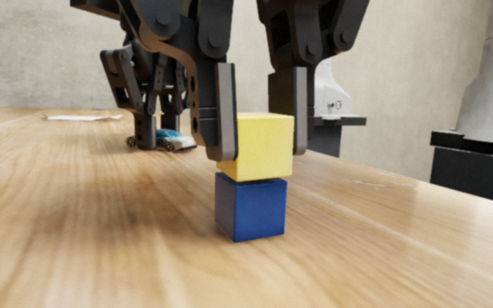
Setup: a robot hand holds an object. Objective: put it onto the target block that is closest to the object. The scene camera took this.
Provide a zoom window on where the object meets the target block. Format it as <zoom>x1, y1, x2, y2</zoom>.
<zoom>170, 90, 310, 230</zoom>
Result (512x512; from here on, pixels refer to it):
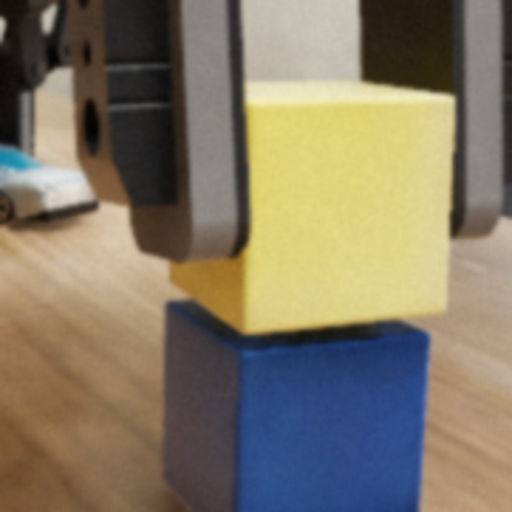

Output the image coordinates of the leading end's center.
(301, 298)

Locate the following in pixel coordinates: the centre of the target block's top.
(293, 315)

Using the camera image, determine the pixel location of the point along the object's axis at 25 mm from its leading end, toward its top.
(305, 95)

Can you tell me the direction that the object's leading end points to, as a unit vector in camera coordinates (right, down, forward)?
[-0.02, 0.98, 0.20]

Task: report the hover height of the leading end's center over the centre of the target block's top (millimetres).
2.8 mm

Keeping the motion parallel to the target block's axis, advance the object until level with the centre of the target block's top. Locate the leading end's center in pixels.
(300, 320)

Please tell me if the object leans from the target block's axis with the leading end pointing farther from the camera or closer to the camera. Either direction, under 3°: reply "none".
none

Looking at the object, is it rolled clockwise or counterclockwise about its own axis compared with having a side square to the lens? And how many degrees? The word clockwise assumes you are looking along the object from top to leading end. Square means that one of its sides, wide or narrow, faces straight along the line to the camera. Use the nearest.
counterclockwise, 25°

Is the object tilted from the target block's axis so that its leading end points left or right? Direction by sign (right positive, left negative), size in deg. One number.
+1
